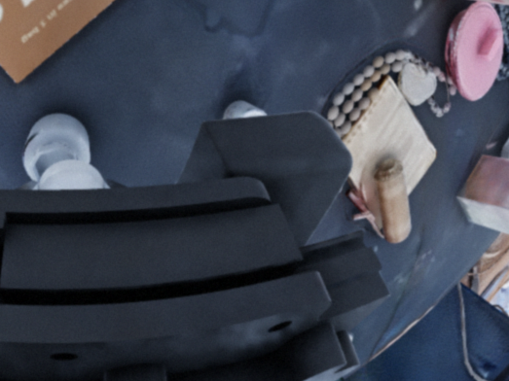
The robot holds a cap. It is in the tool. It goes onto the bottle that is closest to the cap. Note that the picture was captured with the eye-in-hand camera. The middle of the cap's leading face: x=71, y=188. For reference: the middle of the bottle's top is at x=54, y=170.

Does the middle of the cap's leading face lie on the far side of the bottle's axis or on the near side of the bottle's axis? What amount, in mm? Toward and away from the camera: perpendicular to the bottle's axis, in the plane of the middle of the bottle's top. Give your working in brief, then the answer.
Leading end at x=71, y=188, bottle at x=54, y=170
Gap along the axis ≈ 13.3 mm
Pushed straight on, it lands at x=71, y=175
Its miss has a component of 4.1 px to the far side
Scale that way ≈ 2.05 px/mm
Offset = 4.1 / 2.05 = 2.0 mm
So: Far side, 2.0 mm
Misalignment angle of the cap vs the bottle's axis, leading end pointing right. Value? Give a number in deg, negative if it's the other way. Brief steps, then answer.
Leading end at x=71, y=188
10 mm back along its center line: x=71, y=199
If it were straight, that would be at x=71, y=199
The difference has a component of 0.2 px right
At about 2.6 px/mm, that's 0.2 / 2.6 = 0.1 mm
Its back end leans asin(0.1 / 10) = 1° that way, so its leading end points left
So: -1
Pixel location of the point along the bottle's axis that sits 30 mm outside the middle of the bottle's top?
x=51, y=201
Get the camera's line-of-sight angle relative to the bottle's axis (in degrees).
23°
